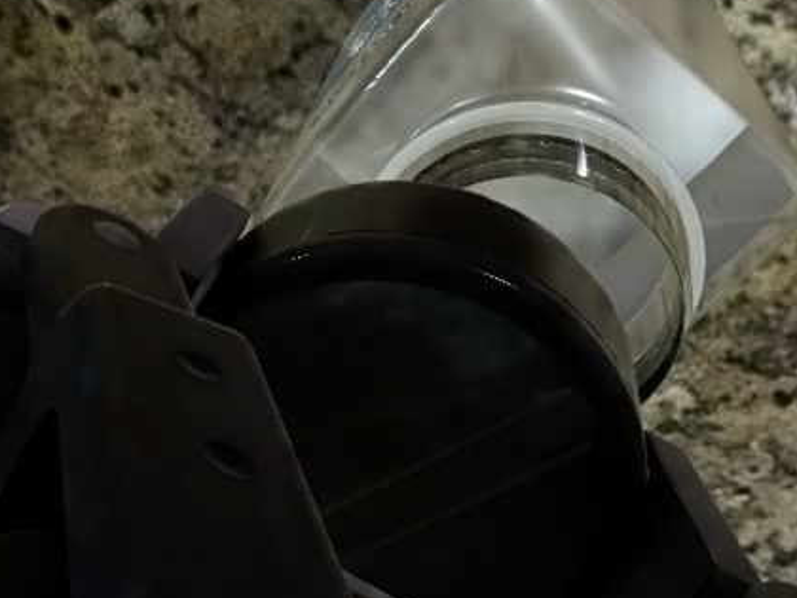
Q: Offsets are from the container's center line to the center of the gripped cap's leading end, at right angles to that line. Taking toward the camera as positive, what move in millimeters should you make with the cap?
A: -7 mm
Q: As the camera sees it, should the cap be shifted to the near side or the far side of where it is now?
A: the far side
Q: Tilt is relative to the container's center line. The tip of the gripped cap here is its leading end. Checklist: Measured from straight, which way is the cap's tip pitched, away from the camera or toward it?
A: The tip is pitched 4° away from the camera.
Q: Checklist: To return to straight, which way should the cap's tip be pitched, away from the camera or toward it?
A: The tip should be pitched 4° toward the camera.
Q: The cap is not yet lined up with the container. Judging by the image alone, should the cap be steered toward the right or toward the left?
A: Toward the right
